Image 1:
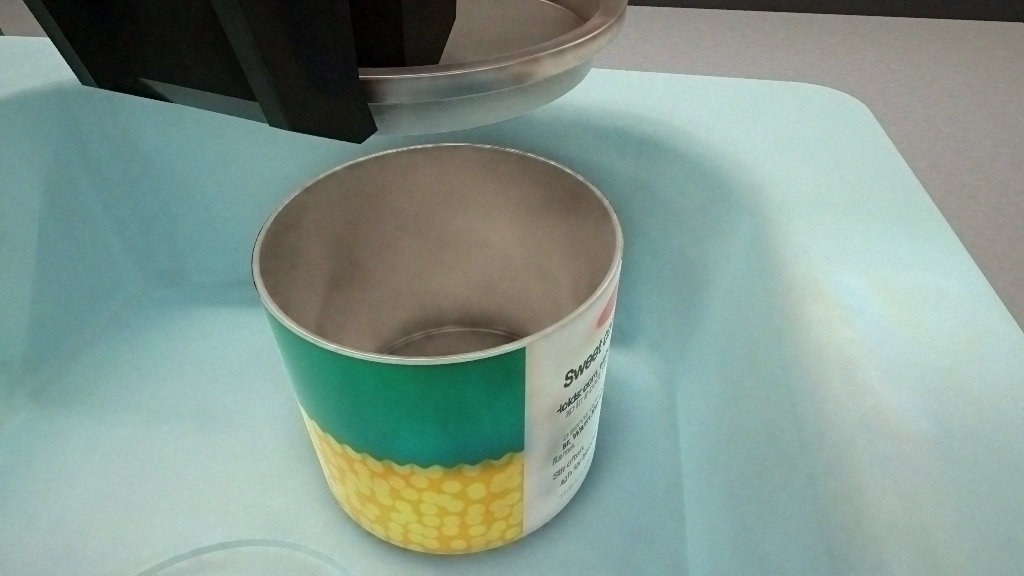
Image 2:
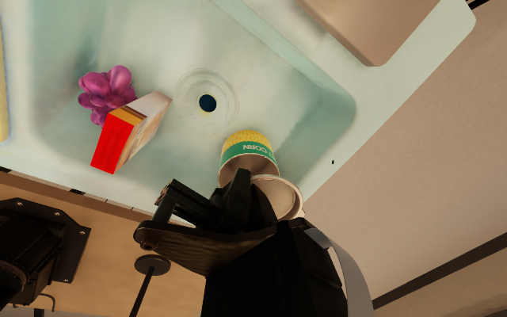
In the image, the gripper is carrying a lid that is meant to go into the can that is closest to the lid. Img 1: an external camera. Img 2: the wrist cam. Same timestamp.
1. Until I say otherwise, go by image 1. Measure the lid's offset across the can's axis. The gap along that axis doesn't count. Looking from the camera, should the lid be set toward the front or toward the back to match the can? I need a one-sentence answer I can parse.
It should be set toward the front.

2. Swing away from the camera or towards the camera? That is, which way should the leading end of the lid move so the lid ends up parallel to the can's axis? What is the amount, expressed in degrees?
towards, 1 deg

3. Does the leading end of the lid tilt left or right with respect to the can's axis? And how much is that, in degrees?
0 deg

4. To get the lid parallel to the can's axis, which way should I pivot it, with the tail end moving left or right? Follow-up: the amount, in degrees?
0 deg
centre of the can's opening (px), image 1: (440, 227)
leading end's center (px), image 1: (416, 51)
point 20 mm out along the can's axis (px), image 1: (429, 113)
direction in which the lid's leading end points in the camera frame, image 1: [0.01, 0.75, 0.66]
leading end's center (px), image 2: (263, 199)
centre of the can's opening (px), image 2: (249, 180)
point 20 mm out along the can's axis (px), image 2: (250, 194)
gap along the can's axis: 25.0 mm
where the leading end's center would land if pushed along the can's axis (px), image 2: (260, 181)
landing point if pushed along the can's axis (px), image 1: (431, 192)

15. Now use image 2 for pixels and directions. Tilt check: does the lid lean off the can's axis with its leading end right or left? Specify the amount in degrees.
right, 1 deg

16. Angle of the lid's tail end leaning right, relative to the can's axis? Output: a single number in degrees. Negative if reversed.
-1
